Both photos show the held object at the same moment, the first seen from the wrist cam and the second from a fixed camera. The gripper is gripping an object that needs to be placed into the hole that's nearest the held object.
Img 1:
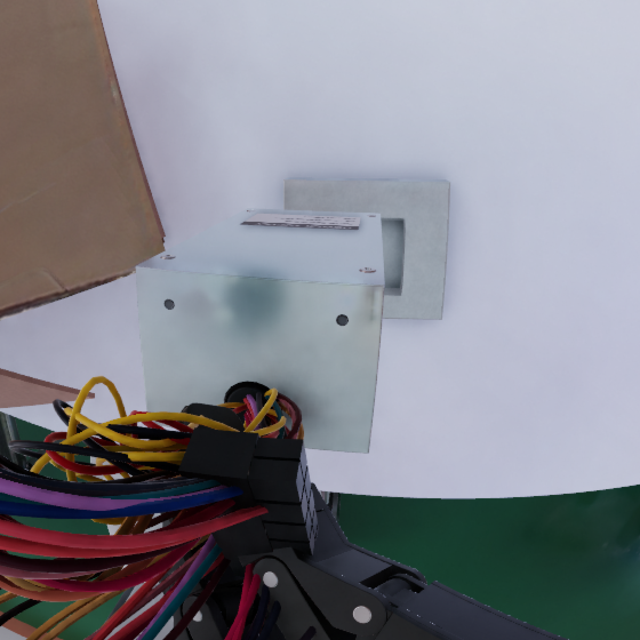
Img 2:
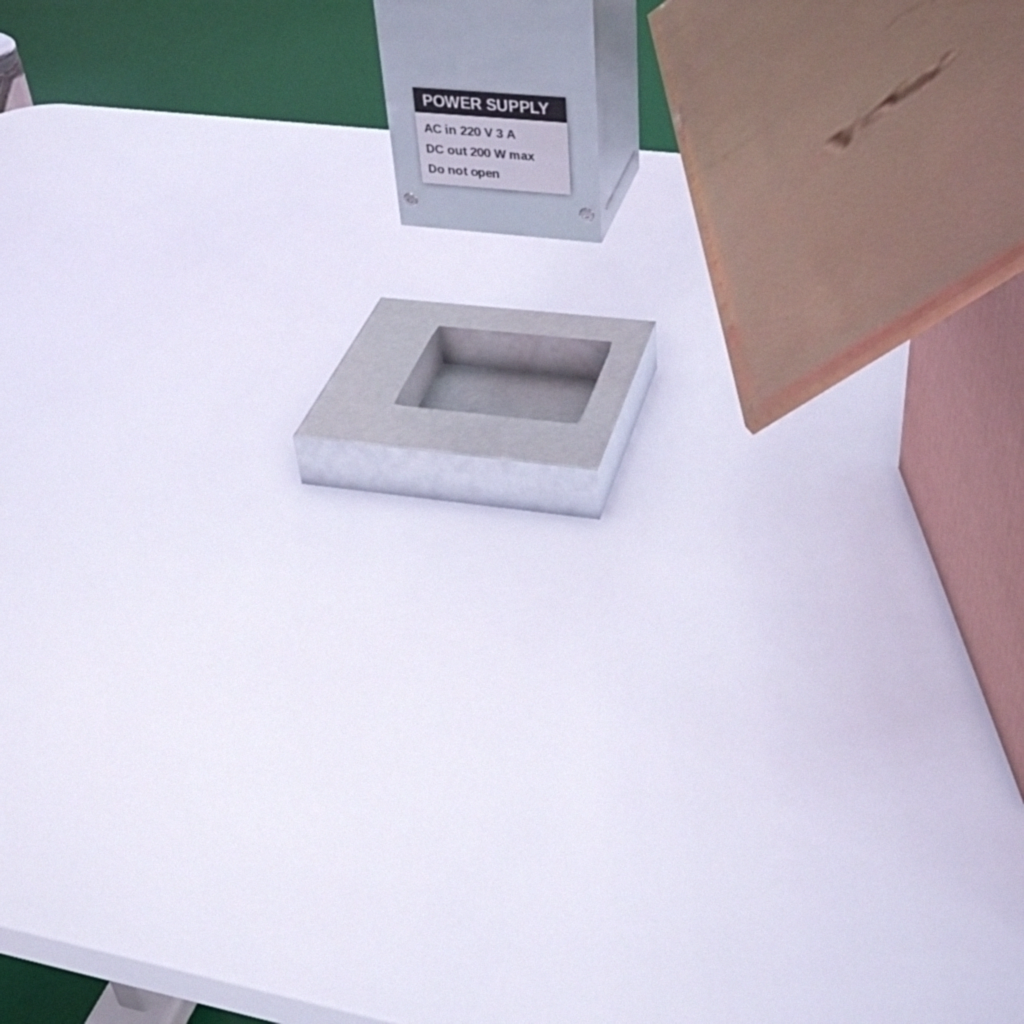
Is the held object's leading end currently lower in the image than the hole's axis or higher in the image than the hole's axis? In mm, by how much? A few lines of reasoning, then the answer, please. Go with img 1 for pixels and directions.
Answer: Leading end at (311, 260), hole at (352, 256)
Gap along the axis ≈ 103.4 mm
Pushed straight in, it lands at (327, 231)
Its miss has a component of 24.6 px toward the top of the picture
Scale that way ≈ 1.17 px/mm
Offset = 24.6 / 1.17 = 21.0 mm
Answer: 21.0 mm higher
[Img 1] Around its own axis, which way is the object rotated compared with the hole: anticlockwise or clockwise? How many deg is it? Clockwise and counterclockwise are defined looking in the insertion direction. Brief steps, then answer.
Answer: Across its leading end, its midline runs from (247, 256) to (378, 263)
Matched to the hole, that would run from (247, 257) to (378, 262)
So it's rolled about 1° clockwise
Answer: 1° clockwise
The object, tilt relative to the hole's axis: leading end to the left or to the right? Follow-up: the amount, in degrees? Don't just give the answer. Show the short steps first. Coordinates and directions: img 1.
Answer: Leading end at (311, 260)
50 mm back along its center line: (299, 283)
If it were straight, that would be at (300, 283)
The difference has a component of 0.7 px to the left
At about 1.88 px/mm, that's 0.7 / 1.88 = 0.4 mm
Its tail end leans asin(0.4 / 50) = 0° that way
Answer: 0°
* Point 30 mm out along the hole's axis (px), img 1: (350, 265)
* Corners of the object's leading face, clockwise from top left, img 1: (247, 208), (380, 213), (375, 312), (247, 303)
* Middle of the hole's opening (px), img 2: (504, 372)
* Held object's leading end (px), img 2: (522, 196)
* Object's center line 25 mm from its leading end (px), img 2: (518, 139)
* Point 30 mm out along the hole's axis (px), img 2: (499, 317)
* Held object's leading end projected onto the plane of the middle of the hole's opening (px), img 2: (538, 403)
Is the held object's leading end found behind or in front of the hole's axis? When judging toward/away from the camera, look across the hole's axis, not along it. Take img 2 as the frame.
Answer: In front
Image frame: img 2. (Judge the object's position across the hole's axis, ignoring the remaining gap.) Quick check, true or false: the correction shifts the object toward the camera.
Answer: False
